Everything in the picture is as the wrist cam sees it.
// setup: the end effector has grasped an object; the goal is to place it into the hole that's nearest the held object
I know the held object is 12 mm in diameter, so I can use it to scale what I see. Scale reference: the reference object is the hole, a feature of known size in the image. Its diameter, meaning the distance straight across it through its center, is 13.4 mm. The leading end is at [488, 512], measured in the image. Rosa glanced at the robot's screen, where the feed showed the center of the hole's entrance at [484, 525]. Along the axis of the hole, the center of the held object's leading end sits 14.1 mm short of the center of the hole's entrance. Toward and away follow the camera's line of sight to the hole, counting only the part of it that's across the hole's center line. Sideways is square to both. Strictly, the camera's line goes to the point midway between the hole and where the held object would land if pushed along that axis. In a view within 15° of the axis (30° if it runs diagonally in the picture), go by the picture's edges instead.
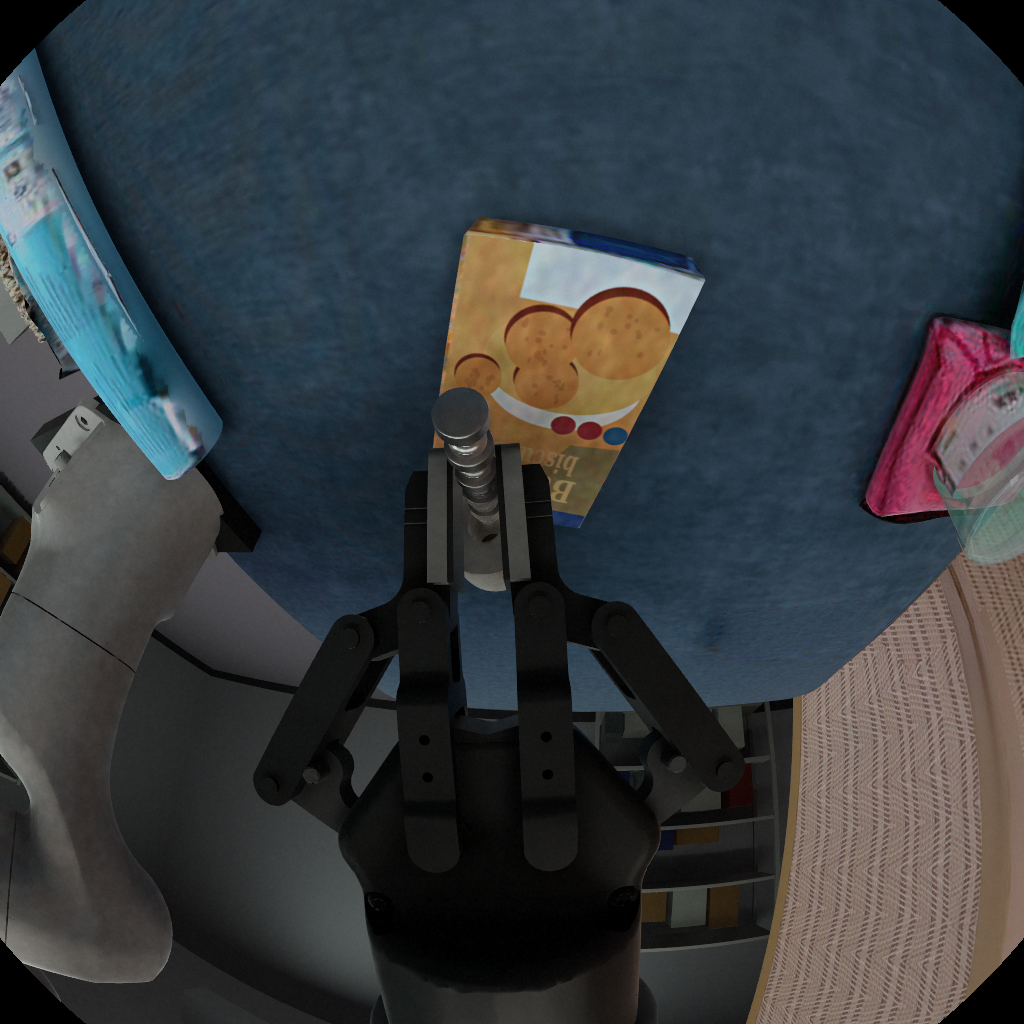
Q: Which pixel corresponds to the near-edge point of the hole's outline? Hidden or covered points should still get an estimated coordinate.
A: [490, 540]
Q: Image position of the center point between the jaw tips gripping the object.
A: [477, 481]
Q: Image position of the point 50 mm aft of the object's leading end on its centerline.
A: [474, 465]
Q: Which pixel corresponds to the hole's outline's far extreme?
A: [478, 510]
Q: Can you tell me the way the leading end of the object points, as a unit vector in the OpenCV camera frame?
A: [0.02, 0.25, 0.97]
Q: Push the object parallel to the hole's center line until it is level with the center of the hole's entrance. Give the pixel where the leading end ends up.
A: [492, 523]
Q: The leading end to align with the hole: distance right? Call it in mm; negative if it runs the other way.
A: -3.3
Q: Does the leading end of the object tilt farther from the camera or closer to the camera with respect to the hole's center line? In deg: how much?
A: Farther, 4 degrees
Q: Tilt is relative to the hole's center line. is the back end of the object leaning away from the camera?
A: no
